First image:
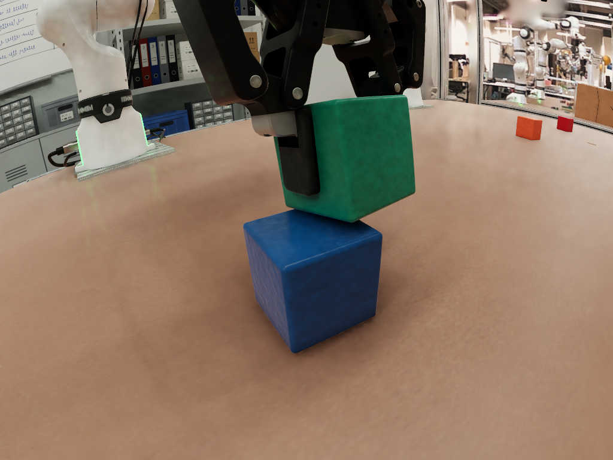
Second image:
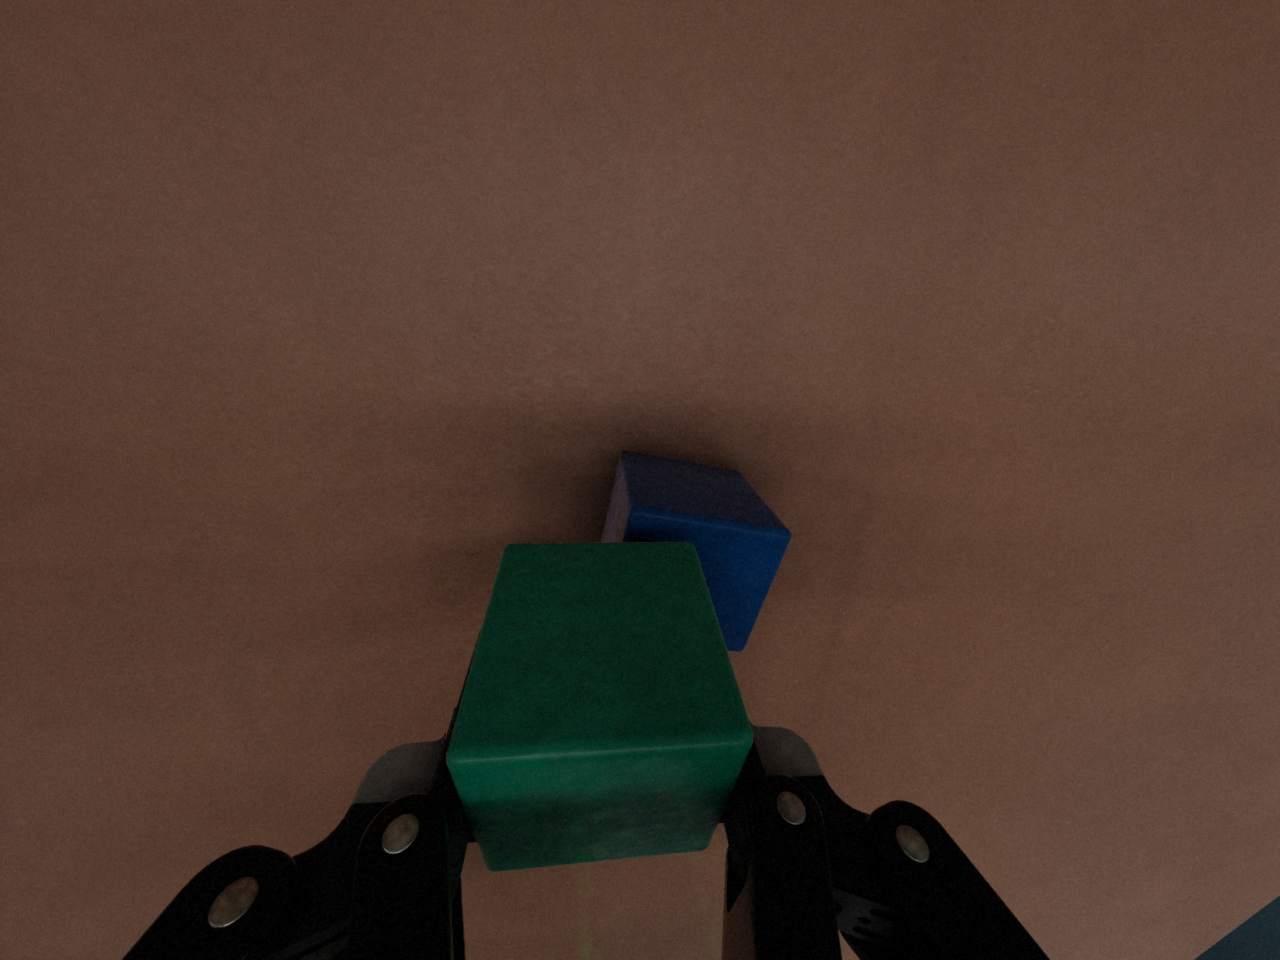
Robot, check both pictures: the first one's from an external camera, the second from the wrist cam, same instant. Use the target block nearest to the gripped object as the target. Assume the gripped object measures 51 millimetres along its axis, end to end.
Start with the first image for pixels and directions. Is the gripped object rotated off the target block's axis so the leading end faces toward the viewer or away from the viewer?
Toward
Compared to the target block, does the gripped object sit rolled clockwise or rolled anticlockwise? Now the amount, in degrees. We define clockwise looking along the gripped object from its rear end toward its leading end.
10° anticlockwise
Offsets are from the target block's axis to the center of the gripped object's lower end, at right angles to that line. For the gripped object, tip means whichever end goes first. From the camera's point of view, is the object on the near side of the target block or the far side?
The far side.
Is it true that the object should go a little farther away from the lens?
No
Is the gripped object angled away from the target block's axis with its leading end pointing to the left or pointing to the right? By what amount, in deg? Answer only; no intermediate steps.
6° right
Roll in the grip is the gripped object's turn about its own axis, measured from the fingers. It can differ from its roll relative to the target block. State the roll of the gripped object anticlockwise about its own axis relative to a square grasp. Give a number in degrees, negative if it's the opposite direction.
3
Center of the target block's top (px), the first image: (309, 226)
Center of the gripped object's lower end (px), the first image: (350, 200)
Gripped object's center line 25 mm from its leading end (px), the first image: (344, 152)
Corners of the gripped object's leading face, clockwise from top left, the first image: (284, 208), (349, 184), (416, 194), (352, 224)
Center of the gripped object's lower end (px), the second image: (600, 604)
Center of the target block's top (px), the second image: (694, 589)
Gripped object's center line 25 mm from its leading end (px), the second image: (601, 686)
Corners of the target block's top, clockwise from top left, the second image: (632, 508), (795, 534), (743, 655), (599, 641)
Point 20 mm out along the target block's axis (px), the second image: (711, 638)
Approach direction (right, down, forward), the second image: [-0.10, -0.40, 0.91]
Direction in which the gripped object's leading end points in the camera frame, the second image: [-0.09, -0.53, 0.84]
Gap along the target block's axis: 4 mm
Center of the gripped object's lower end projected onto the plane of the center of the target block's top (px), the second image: (600, 594)
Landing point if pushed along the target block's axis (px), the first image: (350, 208)
